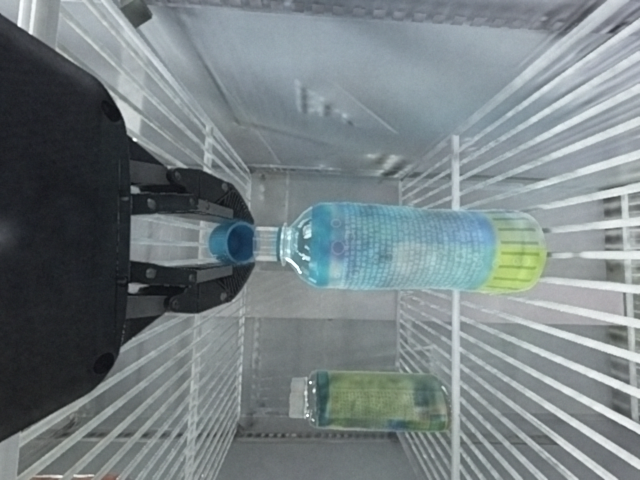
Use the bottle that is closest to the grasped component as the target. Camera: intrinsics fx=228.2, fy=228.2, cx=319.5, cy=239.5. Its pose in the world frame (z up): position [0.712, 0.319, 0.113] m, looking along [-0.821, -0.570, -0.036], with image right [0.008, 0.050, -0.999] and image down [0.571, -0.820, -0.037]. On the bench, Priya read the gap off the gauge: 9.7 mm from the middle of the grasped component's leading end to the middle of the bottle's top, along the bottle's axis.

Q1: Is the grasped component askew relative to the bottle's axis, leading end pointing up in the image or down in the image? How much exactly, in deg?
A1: up, 1°
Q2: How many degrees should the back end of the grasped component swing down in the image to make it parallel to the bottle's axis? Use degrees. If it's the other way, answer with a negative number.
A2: -1
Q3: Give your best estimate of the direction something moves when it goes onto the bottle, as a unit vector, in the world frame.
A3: [0.00, 0.00, -1.00]
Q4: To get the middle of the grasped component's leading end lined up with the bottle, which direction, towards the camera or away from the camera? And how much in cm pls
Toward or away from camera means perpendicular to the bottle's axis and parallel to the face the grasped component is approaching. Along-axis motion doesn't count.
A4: Can't tell exactly from this view: probably between 0.80 cm towards and 0.50 cm away. A closer look or another angle would help.
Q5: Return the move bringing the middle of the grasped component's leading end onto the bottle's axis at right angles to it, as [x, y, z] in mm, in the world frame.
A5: [-2.6, -1.7, 0.0]
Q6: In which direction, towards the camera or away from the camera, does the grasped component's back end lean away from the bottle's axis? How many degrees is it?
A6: away, 32°
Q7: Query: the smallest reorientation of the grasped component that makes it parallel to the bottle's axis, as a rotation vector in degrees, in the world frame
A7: [-20, 25, 0]
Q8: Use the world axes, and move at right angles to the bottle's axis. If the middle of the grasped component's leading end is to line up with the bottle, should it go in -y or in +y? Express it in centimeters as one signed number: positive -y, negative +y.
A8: +0.17
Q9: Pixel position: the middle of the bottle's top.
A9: [257, 243]
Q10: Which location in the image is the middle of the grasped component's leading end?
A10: [243, 243]
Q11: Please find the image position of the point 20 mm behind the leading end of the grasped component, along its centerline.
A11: [225, 243]
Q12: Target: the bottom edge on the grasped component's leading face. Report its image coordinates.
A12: [242, 264]
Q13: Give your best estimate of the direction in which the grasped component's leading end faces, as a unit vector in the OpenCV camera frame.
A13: [0.87, 0.00, -0.50]
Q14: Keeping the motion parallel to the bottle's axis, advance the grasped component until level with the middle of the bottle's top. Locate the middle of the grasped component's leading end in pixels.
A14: [256, 243]
